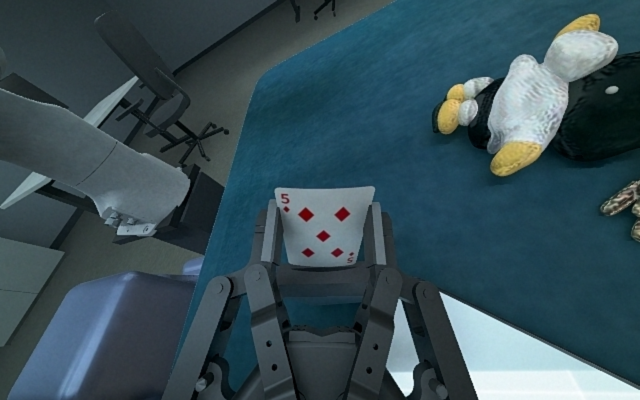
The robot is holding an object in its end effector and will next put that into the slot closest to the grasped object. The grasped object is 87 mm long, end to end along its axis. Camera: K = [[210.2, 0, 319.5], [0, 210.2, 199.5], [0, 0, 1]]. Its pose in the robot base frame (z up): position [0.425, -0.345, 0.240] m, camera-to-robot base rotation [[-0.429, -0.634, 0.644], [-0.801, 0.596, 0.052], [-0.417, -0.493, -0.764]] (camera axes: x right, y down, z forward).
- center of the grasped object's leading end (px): (322, 265)
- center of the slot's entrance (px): (324, 269)
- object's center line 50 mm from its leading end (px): (323, 228)
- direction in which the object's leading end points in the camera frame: [-0.01, 0.70, 0.71]
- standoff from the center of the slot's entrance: 0.33 cm
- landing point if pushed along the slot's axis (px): (322, 267)
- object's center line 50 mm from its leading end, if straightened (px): (318, 229)
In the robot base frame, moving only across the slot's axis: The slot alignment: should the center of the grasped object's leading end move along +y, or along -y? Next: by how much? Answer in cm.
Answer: -y, 0.04 cm
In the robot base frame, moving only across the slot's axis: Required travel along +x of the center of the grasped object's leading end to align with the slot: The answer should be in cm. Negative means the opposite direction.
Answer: -0.27
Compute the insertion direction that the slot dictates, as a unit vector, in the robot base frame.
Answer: [0.00, 0.40, -0.92]
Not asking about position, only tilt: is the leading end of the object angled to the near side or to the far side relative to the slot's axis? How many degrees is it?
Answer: 0°
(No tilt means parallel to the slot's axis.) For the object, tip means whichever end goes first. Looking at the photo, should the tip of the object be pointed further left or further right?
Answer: It should be pointed further right.
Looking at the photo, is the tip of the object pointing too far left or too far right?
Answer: It's pointing too far left.
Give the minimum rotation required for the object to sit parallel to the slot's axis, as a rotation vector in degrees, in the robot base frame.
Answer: [-4, 1, 0]
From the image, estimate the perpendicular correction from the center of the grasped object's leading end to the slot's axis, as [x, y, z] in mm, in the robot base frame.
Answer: [-2.7, -0.4, -0.2]
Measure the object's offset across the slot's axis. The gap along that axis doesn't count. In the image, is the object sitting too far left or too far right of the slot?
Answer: Left
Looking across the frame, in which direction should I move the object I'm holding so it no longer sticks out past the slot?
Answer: To the right.
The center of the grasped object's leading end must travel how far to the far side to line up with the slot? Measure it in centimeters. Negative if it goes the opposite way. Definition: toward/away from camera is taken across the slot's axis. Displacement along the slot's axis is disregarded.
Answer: -0.24
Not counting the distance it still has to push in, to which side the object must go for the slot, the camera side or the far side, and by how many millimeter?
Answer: To the camera side, 2.4 mm.
